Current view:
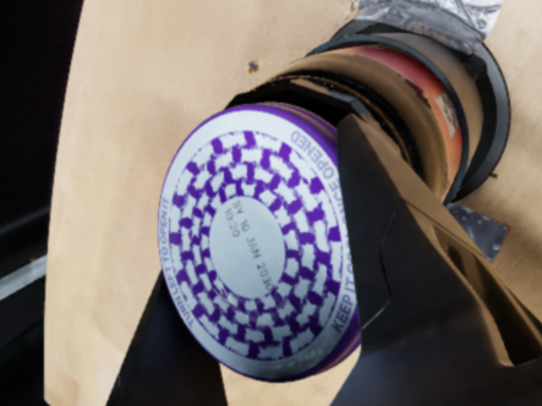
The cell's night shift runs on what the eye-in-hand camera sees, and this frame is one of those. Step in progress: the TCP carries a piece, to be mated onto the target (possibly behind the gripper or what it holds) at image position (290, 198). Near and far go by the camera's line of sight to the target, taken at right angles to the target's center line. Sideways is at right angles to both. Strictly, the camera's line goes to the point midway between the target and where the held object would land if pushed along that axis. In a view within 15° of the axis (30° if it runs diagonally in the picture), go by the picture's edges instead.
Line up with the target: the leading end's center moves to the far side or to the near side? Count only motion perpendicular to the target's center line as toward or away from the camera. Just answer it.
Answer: Near side
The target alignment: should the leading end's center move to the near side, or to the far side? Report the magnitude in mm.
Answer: Near side, 4.7 mm
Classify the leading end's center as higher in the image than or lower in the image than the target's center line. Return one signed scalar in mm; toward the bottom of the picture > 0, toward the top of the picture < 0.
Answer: +4.5
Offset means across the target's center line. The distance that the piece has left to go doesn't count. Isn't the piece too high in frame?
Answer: No
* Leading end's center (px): [263, 244]
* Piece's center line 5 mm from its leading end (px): [249, 246]
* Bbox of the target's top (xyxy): [197, 83, 404, 298]
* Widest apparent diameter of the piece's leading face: 276 px
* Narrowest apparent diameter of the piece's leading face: 213 px
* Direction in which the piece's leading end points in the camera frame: [0.65, -0.13, 0.75]
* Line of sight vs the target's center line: 34 deg
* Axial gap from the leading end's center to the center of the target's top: 14.5 mm
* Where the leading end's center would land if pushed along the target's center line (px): [289, 221]
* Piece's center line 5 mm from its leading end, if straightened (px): [252, 252]
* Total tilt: 19 deg
